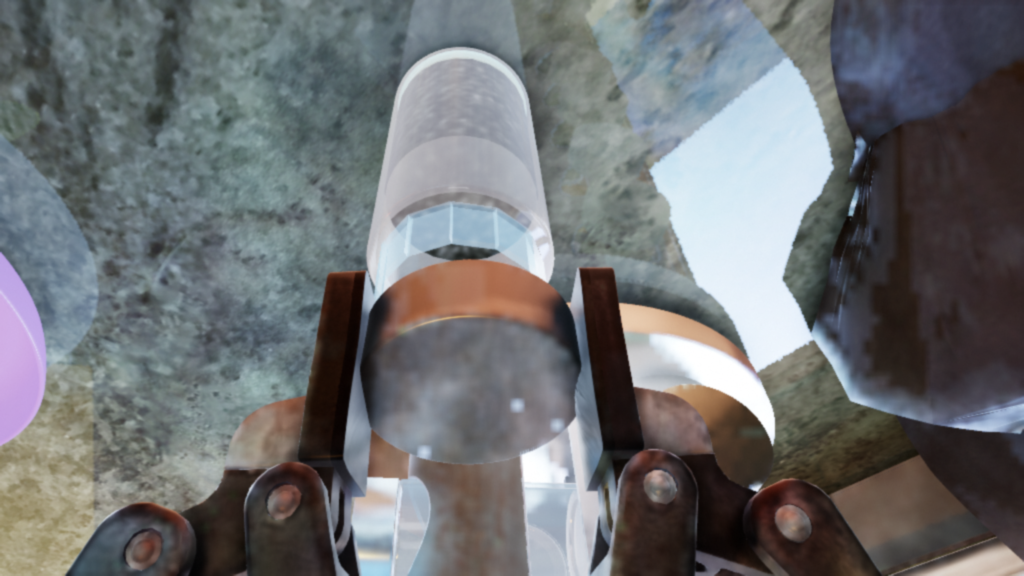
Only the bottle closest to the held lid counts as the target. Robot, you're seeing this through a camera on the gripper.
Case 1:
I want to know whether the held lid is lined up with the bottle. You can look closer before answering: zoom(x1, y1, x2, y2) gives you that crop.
zoom(260, 150, 590, 480)
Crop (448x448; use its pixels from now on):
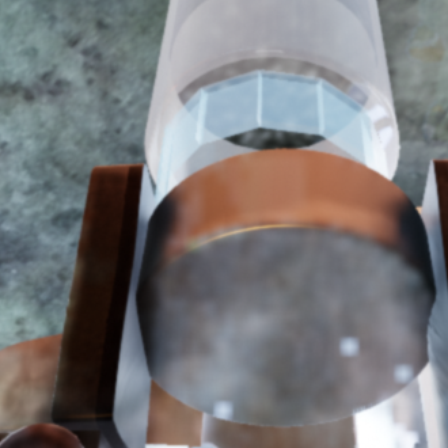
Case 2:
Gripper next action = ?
Tilt the held lid's tail end 2.0 degrees away from the camera, pivoting on its leading end. Move the held lid 2.1 mm left and 2.4 mm towards the camera. Then guide it straight on.
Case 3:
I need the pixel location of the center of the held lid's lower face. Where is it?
(286, 258)
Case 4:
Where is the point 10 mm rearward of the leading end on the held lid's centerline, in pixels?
(287, 308)
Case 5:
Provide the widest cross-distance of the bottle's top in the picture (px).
237
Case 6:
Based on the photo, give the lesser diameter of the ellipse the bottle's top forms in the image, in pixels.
170
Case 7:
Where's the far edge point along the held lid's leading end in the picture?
(286, 349)
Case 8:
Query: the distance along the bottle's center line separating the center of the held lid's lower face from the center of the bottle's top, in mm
7.2
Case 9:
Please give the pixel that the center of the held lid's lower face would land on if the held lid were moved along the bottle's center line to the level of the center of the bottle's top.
(286, 224)
